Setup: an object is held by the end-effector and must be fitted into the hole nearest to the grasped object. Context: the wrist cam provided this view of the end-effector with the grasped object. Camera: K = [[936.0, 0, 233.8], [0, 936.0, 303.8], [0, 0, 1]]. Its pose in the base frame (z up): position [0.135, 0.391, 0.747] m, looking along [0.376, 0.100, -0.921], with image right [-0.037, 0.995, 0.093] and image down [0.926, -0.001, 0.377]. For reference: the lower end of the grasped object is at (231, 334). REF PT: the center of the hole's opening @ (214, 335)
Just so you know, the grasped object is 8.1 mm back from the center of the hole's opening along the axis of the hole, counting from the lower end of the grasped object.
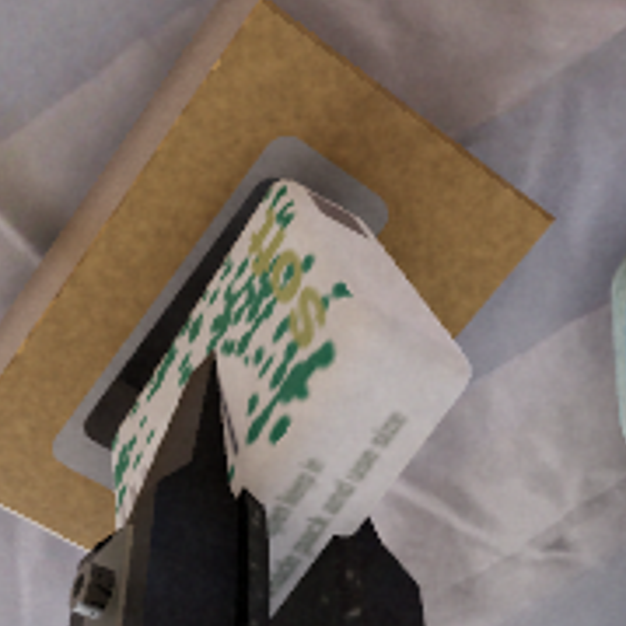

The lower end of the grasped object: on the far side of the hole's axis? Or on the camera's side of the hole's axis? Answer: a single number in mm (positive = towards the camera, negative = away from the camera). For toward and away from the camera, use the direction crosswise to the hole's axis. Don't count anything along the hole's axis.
3.3

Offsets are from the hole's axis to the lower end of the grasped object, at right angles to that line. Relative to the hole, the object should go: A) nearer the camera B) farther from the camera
B

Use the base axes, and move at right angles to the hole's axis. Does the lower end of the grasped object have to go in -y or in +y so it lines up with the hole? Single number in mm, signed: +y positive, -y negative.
-2.2

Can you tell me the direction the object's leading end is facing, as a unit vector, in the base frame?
[-0.07, -0.06, -1.00]

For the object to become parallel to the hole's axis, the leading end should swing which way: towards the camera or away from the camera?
Away

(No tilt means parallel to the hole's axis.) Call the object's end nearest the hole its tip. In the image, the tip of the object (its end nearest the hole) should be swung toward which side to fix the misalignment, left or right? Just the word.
right

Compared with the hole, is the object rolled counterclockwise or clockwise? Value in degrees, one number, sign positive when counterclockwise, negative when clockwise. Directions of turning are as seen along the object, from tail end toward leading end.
5

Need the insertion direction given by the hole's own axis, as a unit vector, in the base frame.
[0.00, 0.00, -1.00]

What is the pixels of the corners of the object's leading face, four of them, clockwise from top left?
(277, 172), (363, 219), (192, 475), (108, 441)

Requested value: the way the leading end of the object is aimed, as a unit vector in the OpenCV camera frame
[-0.15, -0.44, 0.89]

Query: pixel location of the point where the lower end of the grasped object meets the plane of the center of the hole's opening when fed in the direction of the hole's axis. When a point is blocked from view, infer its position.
(227, 316)

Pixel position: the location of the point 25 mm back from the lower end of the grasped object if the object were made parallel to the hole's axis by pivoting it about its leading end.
(247, 405)
